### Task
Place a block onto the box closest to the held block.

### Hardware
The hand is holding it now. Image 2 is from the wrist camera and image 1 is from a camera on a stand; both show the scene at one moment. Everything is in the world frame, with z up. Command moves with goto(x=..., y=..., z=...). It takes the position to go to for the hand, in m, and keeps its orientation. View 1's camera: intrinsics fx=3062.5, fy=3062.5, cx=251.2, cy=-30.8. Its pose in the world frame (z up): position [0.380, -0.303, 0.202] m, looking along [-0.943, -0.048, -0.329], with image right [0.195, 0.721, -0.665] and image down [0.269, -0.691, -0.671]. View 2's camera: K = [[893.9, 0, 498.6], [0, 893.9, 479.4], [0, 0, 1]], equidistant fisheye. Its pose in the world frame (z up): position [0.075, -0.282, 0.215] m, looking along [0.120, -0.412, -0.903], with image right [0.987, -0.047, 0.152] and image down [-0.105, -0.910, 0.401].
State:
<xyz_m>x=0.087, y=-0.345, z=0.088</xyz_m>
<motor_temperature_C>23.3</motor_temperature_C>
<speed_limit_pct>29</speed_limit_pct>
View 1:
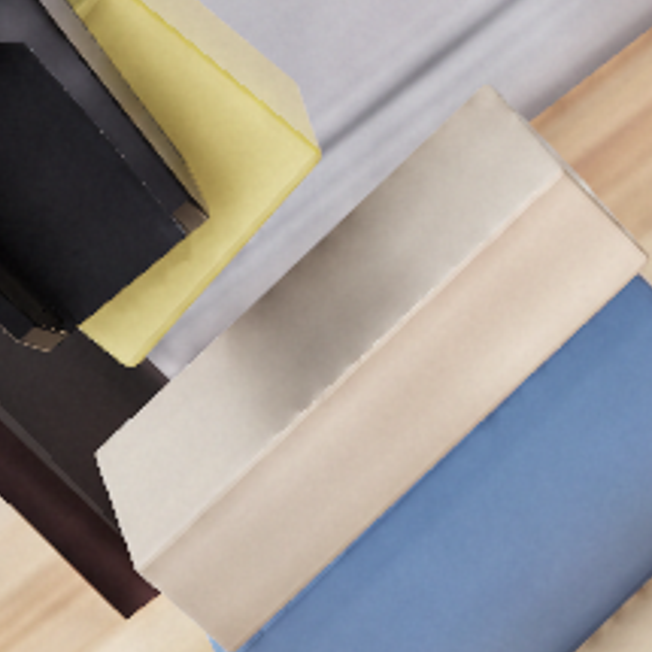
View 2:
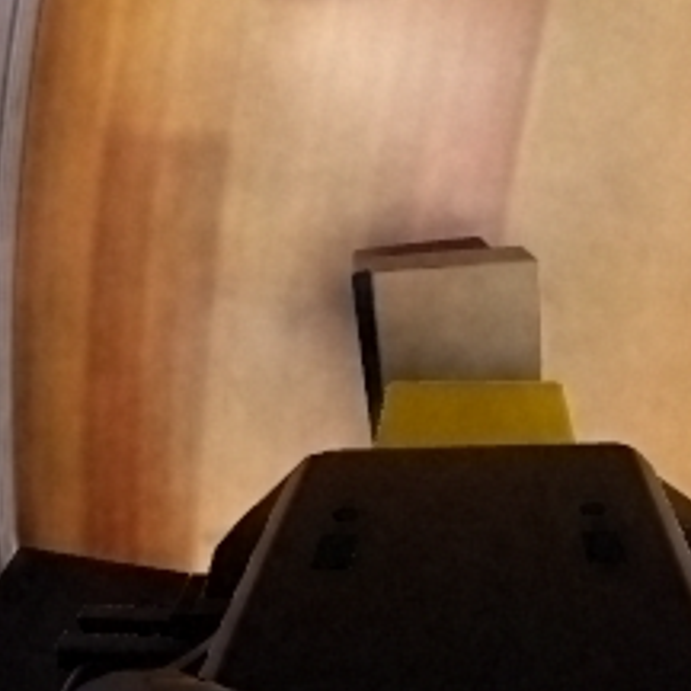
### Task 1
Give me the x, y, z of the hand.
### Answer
x=0.087, y=-0.345, z=0.088
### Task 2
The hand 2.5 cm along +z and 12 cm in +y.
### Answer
goto(x=0.087, y=-0.225, z=0.113)
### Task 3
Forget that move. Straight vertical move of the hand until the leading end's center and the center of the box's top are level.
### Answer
goto(x=0.087, y=-0.345, z=0.073)
